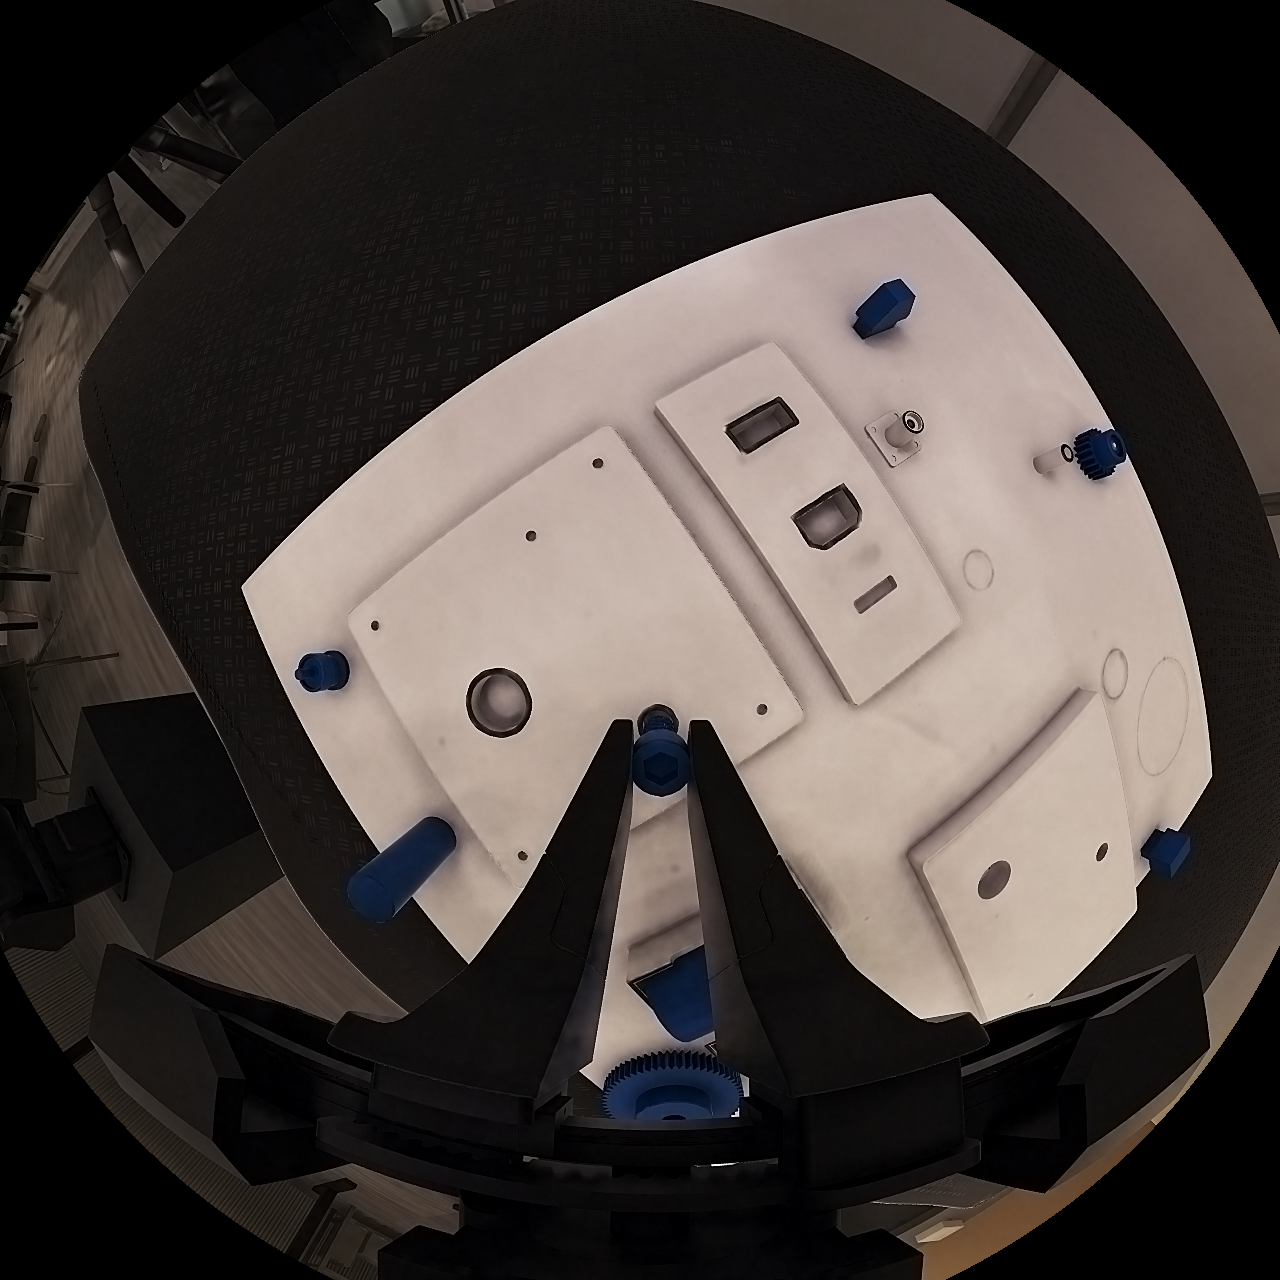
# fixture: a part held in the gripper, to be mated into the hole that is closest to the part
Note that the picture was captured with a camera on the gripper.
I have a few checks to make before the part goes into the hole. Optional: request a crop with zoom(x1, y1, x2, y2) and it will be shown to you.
zoom(610, 670, 710, 770)
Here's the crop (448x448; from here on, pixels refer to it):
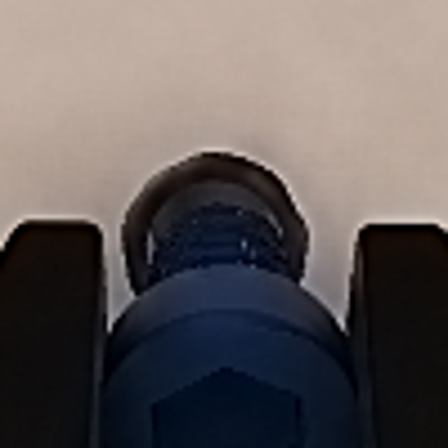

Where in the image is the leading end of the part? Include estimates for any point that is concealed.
(220, 269)

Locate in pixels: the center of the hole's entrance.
(214, 247)

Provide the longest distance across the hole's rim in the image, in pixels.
135

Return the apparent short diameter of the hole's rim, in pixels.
131

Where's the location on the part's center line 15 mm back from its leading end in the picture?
(224, 353)

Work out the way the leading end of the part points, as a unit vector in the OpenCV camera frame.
[0.03, -0.11, 0.99]

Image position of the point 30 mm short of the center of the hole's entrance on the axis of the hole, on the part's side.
(219, 352)

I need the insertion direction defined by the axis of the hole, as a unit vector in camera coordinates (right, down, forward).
[0.03, -0.01, 1.00]

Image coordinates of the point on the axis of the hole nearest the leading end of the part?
(217, 307)

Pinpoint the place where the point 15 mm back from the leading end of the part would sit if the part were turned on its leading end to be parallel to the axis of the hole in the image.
(223, 327)

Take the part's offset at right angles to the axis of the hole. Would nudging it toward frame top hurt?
Yes

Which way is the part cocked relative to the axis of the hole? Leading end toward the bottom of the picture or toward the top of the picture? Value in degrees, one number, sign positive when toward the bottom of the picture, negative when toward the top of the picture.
-5

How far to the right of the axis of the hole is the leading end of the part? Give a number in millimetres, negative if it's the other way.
0

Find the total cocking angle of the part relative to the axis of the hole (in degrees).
5
